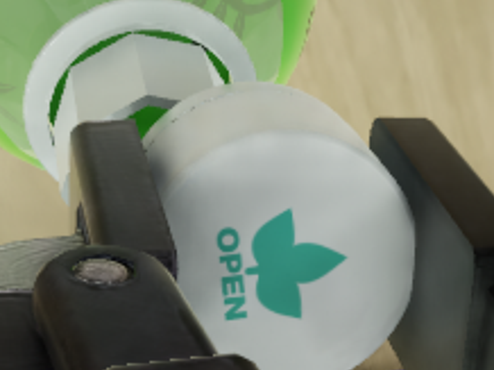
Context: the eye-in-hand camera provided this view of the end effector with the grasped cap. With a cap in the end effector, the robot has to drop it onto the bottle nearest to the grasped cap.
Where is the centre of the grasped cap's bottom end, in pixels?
(246, 203)

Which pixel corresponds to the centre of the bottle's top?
(157, 180)

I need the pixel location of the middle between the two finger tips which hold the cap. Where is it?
(246, 195)

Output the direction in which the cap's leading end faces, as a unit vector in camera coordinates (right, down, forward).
[-0.01, -0.30, 0.96]

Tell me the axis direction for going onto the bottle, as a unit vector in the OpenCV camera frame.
[-0.03, -0.52, 0.86]

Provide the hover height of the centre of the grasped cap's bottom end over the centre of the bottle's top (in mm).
10.5 mm

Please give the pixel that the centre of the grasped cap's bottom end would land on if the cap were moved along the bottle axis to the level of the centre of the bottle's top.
(231, 157)

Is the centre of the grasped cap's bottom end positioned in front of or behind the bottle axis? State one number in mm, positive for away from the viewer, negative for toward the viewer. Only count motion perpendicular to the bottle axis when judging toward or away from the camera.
-0.5

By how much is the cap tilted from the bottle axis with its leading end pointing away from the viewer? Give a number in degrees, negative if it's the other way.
13.6

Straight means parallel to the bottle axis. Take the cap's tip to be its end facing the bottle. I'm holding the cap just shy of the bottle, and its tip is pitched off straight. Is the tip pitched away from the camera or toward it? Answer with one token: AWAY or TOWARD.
AWAY

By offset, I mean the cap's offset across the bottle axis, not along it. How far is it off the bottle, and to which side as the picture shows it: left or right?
9.6 mm to the right

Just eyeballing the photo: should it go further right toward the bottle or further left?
It should go further left.
